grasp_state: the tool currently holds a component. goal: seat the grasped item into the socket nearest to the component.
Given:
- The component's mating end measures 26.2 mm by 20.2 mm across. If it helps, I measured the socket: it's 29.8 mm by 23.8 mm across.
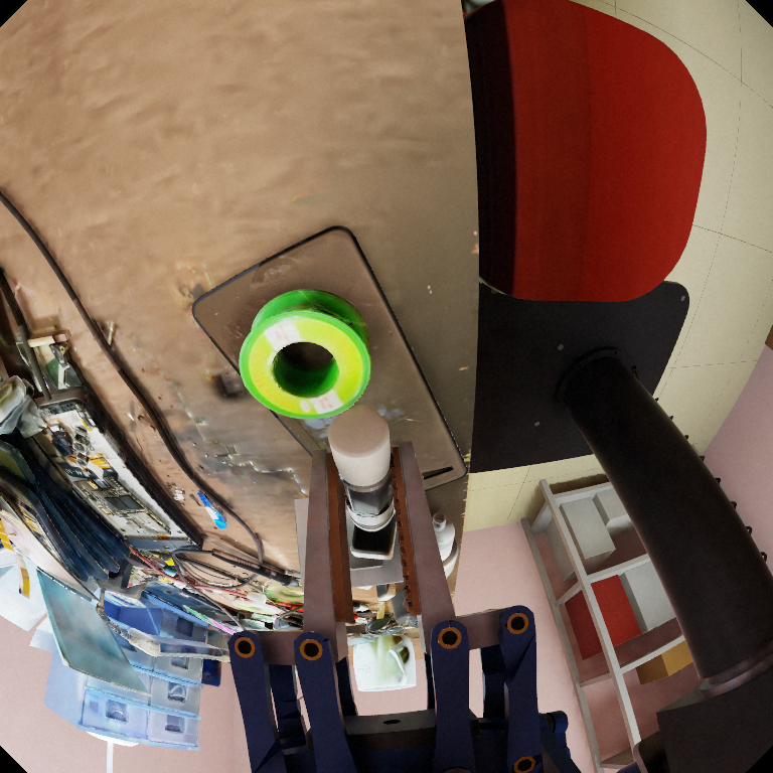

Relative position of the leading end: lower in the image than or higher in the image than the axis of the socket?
higher
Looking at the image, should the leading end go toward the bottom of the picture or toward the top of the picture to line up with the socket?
down
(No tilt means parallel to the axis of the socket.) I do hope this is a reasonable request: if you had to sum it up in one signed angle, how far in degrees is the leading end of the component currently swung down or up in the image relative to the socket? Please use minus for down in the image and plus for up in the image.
-17°
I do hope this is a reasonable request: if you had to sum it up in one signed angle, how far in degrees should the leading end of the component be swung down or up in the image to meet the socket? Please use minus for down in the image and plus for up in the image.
+17°
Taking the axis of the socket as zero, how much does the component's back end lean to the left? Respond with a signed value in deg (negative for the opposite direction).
+1
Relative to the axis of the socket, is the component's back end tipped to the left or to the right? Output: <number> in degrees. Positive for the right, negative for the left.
-1
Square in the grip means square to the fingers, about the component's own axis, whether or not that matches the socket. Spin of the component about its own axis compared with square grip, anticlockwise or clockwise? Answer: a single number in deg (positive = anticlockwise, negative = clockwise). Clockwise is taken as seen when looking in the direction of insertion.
-13
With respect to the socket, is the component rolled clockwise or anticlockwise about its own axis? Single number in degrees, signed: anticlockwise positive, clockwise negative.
-14
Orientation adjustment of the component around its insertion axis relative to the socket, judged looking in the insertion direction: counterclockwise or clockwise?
counterclockwise
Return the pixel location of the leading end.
x=376, y=533
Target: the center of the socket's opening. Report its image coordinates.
x=357, y=539
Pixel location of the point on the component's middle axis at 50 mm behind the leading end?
x=366, y=481
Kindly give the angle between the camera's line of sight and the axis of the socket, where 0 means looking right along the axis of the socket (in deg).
7°
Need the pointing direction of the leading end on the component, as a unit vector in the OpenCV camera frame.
[0.04, 0.69, 0.72]
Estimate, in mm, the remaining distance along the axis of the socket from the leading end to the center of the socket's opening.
Hard to tell from nearly end-on: about 0 to 12 mm. A side view would settle it.
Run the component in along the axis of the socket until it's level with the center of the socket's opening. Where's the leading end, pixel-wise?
x=377, y=534
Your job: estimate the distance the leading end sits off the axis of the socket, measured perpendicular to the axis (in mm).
10 mm
